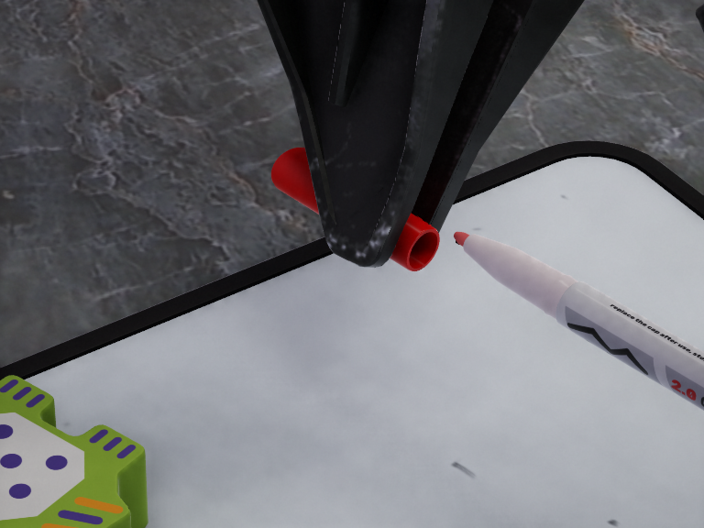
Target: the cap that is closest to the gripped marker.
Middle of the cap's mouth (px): x=423, y=250
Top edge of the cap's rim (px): x=434, y=232
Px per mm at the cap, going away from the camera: 2.4
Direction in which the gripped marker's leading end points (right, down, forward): [-0.71, -0.44, 0.55]
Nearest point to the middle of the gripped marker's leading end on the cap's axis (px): x=442, y=262
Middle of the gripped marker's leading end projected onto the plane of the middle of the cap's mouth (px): x=435, y=222
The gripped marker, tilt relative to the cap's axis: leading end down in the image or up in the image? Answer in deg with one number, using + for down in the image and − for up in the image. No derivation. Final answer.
1
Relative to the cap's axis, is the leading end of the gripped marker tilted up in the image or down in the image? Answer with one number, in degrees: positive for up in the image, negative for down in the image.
-1
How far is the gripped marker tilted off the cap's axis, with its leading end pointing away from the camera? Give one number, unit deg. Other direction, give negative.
1
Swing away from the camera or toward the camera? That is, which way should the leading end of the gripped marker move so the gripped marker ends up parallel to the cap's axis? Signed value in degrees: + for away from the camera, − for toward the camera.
-1
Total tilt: 1 degree
